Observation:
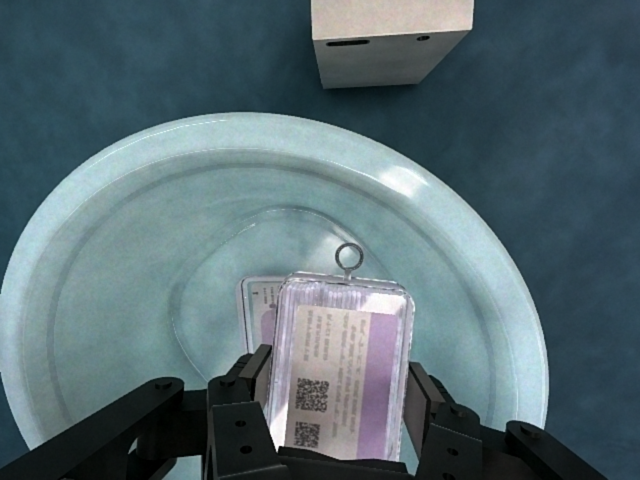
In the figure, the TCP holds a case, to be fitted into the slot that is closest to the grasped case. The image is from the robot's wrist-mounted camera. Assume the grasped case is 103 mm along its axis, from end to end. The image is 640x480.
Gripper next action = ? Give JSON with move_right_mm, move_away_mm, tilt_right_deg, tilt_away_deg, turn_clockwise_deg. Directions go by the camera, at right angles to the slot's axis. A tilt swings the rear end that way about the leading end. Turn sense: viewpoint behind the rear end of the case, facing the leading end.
{"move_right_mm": -0.1, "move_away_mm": -0.6, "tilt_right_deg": 7, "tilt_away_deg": 13, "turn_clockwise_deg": 0}
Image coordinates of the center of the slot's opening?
(347, 43)
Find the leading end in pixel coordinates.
(350, 242)
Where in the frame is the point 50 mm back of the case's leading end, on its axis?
(339, 355)
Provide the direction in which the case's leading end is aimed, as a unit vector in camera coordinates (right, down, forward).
[0.10, -0.99, -0.02]
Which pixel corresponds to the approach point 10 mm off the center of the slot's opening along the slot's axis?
(348, 72)
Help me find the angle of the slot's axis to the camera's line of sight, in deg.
71°
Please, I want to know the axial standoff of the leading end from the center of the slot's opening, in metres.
0.077 m
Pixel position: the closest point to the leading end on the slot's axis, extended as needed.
(350, 242)
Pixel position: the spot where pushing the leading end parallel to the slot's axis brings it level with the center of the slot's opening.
(348, 43)
